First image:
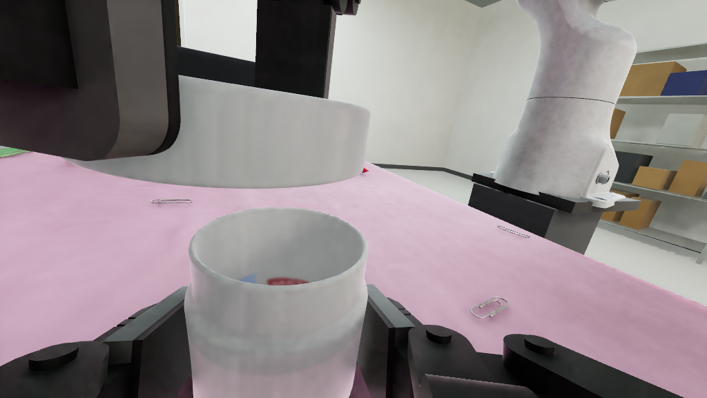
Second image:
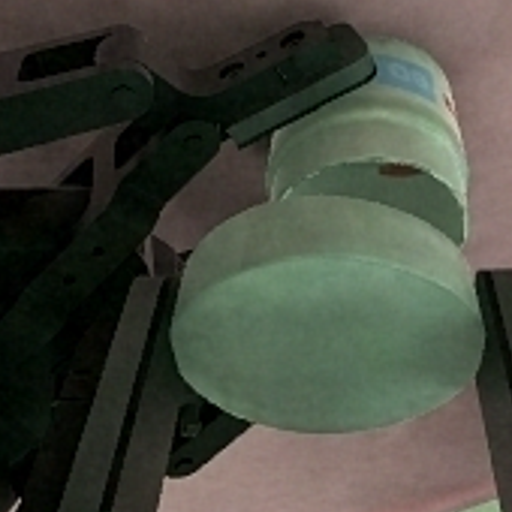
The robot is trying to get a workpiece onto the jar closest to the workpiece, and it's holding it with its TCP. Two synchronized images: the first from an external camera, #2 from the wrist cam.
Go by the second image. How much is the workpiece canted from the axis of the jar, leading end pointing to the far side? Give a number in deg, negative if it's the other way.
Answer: 0
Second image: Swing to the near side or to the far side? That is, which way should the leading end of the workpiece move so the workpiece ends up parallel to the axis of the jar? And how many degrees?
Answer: 0°
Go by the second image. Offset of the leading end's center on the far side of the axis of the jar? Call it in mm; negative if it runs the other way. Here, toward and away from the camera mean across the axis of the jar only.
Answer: -7.9
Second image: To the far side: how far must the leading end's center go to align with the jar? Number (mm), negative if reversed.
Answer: 7.9
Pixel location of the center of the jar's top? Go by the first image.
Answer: [285, 235]
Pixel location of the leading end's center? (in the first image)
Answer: [241, 155]
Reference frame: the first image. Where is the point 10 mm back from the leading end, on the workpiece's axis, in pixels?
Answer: [242, 108]
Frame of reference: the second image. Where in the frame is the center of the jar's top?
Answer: [367, 231]
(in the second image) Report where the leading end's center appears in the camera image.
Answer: [328, 292]
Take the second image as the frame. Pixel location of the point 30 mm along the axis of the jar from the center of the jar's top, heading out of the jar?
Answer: [370, 357]
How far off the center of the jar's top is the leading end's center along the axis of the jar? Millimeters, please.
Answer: 21.5 mm
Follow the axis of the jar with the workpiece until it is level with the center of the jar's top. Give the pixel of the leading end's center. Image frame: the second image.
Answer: [331, 207]
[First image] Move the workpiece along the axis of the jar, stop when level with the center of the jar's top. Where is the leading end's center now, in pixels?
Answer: [241, 242]
